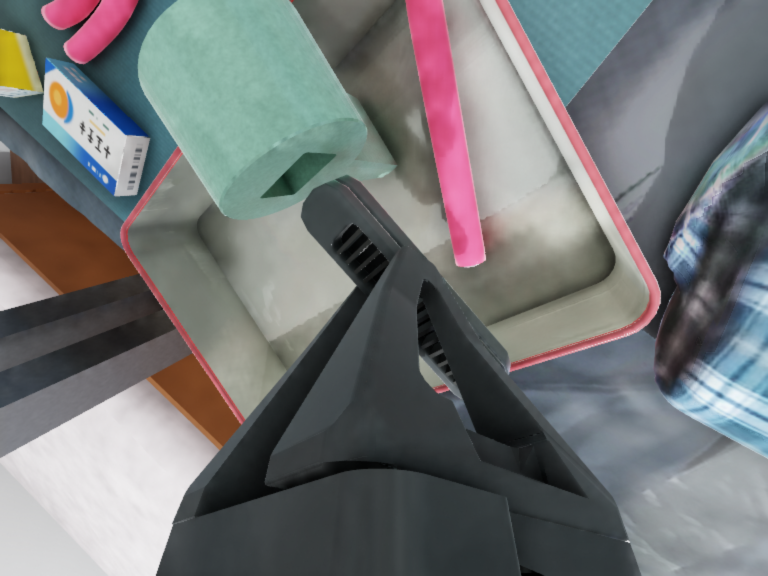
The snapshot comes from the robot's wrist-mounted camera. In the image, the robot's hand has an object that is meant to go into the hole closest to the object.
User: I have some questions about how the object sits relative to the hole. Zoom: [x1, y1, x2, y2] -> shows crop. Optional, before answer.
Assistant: [220, 50, 570, 400]
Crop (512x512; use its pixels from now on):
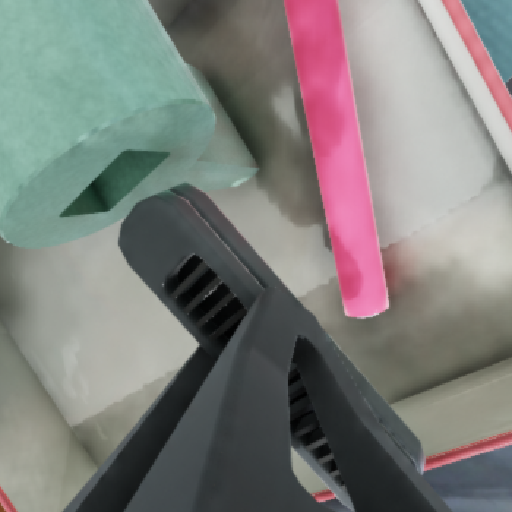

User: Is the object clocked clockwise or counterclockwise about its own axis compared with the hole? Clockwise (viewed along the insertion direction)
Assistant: counterclockwise

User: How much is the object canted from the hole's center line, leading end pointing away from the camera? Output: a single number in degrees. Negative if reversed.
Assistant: -0.6

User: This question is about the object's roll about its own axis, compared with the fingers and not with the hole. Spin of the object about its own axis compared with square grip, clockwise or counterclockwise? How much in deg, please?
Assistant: 4.0 degrees counterclockwise

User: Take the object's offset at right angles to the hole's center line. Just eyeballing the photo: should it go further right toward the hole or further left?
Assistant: It should go further left.

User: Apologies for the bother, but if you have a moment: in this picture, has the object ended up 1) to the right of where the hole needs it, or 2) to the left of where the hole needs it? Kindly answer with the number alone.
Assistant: 1

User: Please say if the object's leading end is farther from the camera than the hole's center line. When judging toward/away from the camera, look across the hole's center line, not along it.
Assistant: no

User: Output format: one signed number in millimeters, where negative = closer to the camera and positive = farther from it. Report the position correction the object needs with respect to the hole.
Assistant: 4.6

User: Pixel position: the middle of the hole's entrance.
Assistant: [115, 184]

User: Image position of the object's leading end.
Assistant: [146, 205]

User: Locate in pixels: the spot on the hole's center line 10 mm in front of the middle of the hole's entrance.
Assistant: [137, 220]

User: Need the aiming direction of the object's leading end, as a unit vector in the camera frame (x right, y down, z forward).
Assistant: [-0.66, -0.75, -0.09]

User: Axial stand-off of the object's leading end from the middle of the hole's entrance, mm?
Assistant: 9.4 mm

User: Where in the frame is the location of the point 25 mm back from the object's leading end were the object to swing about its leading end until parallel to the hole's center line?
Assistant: [202, 297]

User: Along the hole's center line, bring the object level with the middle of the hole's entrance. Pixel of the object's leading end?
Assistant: [124, 170]
